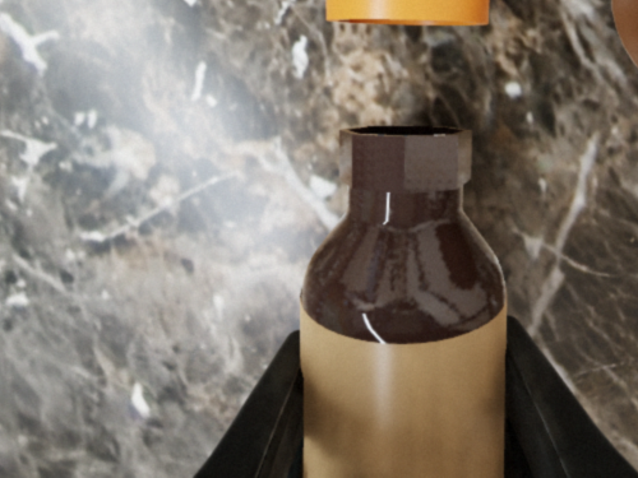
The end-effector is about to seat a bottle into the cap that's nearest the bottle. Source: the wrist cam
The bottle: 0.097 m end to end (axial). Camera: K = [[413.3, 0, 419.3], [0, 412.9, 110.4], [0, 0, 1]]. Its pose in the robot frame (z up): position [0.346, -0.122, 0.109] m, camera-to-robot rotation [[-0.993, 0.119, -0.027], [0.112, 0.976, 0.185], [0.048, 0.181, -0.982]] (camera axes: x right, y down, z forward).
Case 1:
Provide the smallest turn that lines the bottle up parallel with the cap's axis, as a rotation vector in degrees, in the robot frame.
[-8, 1, 0]

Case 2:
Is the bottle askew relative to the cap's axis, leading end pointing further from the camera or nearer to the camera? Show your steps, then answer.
Leading end at [405, 130]
50 mm back along its center line: [403, 363]
If it were straight, that would be at [402, 341]
The difference has a component of 23.8 px nearer to the camera
At about 3.38 px/mm, that's 23.8 / 3.38 = 7.0 mm
Its tail end leans asin(7.0 / 50) = 8° that way, so its leading end points further from the camera
Final answer: further

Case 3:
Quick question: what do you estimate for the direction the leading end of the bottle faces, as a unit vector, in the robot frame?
[-0.13, -0.98, -0.14]

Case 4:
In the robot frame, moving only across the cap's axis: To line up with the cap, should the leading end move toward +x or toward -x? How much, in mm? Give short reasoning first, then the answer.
Move to the right ≈ 0.0 mm, along [-0.99, 0.13, 0.02]
Move further from the camera ≈ 3.4 mm, along [-0.02, 0.01, -1.00]
x: 0.0 × -0.99 + 3.4 × -0.02 = -0.1 mm
Final answer: 0.1 mm -x
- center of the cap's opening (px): [407, 22]
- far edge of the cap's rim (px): [407, 24]
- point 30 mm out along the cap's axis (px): [405, 161]
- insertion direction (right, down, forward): [0.02, -0.98, -0.18]
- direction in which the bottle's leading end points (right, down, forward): [0.01, -1.00, -0.04]
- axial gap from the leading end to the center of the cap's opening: 22.1 mm
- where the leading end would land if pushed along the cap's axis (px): [407, 22]
